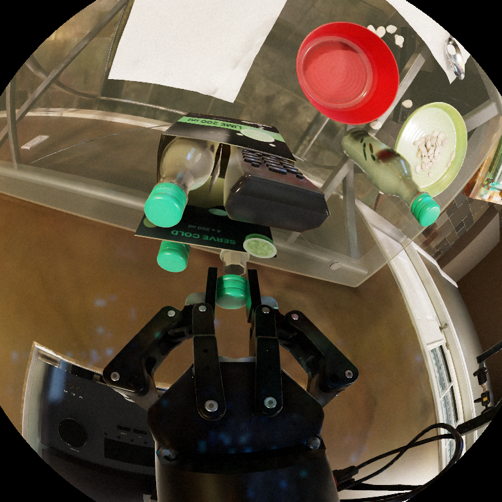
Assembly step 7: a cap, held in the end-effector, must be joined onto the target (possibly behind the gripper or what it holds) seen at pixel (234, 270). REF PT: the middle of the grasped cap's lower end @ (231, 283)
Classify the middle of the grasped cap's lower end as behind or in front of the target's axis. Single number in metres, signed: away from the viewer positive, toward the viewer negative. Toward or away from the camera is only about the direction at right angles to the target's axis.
-0.0010
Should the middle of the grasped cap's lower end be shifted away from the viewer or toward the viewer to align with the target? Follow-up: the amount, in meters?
0.0010 m away
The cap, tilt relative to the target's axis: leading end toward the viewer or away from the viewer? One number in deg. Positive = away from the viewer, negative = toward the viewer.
2
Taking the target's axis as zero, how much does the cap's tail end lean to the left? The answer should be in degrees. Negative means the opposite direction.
-1
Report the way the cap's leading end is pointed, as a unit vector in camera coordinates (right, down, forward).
[-0.06, -0.73, 0.68]
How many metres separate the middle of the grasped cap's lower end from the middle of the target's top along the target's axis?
0.0136 m
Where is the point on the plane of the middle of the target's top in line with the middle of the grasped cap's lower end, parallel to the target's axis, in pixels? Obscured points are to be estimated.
(231, 269)
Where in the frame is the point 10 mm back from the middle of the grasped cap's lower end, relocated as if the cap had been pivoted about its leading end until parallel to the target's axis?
(231, 294)
